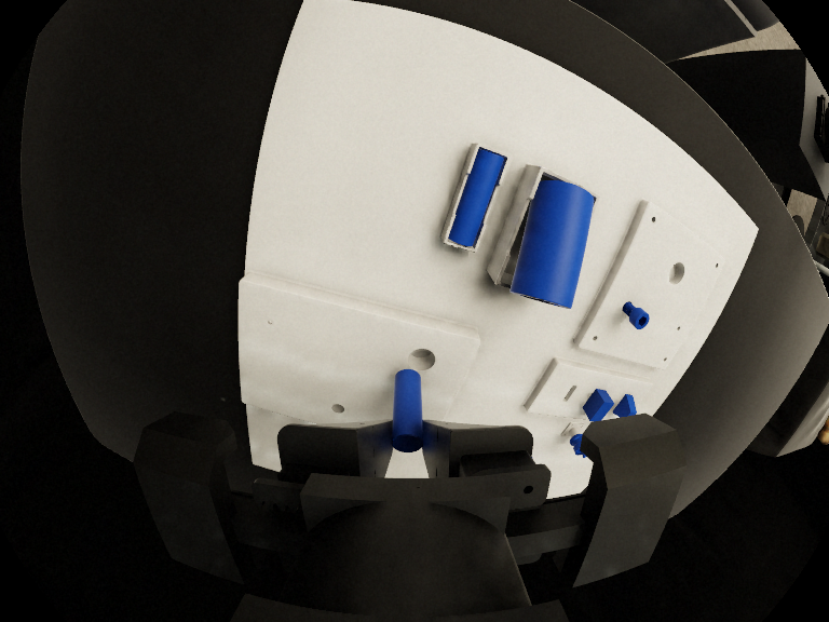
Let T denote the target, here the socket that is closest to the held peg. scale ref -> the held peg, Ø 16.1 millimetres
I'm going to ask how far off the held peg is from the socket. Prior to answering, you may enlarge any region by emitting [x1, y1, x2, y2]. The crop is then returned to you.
[340, 320, 510, 490]
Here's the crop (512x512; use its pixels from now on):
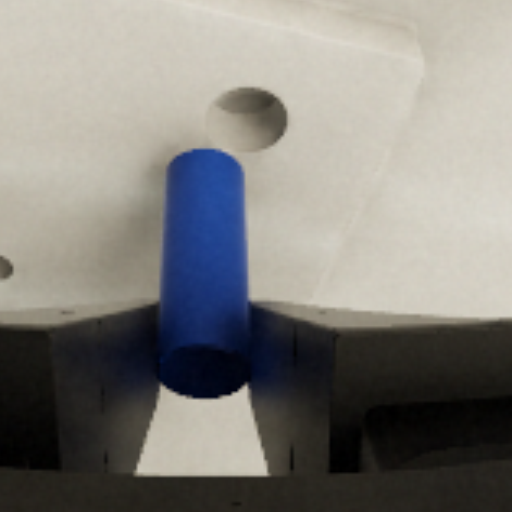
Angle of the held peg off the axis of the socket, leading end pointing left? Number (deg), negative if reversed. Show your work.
Leading end at [204, 176]
30 mm back along its center line: [204, 289]
If it were straight, that would be at [204, 283]
The difference has a component of 0.7 px left
At about 5.64 px/mm, that's 0.7 / 5.64 = 0.1 mm
Its tail end leans asin(0.1 / 30) = 0° that way
Final answer: 0
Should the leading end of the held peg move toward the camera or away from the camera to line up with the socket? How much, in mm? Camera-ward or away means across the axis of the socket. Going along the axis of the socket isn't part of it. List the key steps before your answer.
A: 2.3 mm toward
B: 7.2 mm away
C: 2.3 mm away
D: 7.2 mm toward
Leading end at [204, 176], socket at [246, 121]
Gap along the axis ≈ 8.5 mm
Pushed straight in, it lands at [204, 150]
Its miss has a component of 27.3 px away from the camera
Scale that way ≈ 3.8 px/mm
Offset = 27.3 / 3.8 = 7.2 mm
Final answer: D
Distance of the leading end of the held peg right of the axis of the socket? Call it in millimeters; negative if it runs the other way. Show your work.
Leading end at [204, 176], socket at [246, 121]
Gap along the axis ≈ 8.5 mm
Pushed straight in, it lands at [204, 150]
Its miss has a component of 42.6 px left
Scale that way ≈ 4.86 px/mm
Offset = 42.6 / 4.86 = 8.8 mm
Final answer: -8.8
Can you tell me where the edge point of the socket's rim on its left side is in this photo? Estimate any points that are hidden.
[204, 122]
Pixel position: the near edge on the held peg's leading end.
[203, 146]
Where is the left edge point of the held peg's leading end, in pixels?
[164, 176]
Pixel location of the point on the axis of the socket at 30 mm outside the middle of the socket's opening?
[252, 220]
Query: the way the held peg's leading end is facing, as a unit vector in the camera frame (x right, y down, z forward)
[-0.01, -0.52, 0.86]
